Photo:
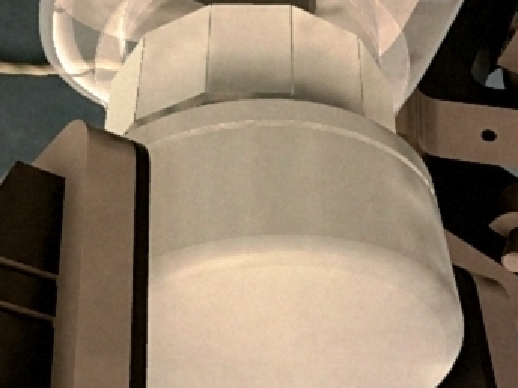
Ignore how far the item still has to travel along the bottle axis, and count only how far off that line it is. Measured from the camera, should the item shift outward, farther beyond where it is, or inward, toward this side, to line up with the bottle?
Outward
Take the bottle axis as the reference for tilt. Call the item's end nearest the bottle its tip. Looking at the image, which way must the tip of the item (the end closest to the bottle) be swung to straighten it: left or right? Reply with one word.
right
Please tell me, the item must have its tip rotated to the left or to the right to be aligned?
To the right.
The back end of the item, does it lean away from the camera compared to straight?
Yes
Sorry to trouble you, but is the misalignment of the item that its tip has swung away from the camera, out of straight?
No
